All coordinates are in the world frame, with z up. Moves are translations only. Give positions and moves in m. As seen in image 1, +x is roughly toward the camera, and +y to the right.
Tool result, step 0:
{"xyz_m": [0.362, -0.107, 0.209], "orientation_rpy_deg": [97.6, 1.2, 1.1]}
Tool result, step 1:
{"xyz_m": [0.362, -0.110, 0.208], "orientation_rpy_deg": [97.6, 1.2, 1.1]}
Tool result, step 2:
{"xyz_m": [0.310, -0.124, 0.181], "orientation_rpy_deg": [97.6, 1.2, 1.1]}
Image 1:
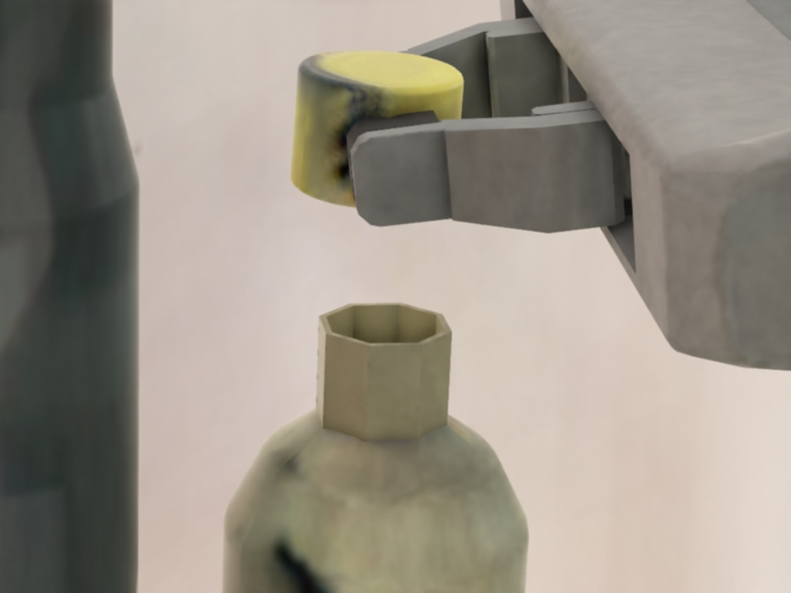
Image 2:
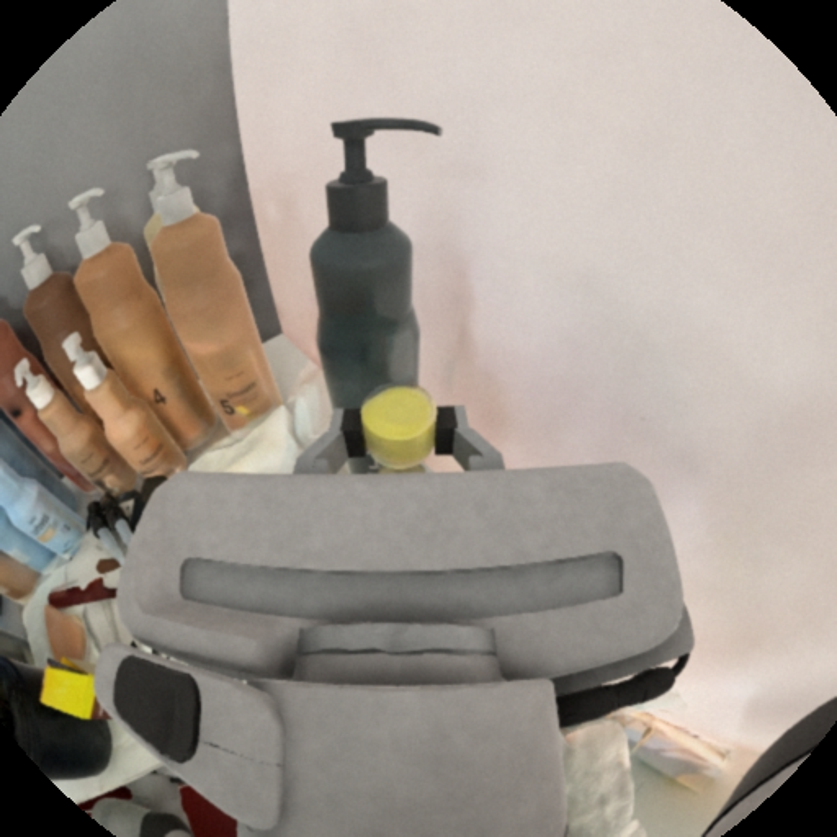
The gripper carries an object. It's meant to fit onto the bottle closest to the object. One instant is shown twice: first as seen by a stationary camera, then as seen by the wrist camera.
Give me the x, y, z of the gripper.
[0.310, -0.124, 0.181]
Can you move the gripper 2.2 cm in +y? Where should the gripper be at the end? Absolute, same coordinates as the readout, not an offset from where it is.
[0.310, -0.102, 0.181]
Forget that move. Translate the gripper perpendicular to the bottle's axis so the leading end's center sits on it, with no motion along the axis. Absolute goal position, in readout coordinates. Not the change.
[0.310, -0.120, 0.181]
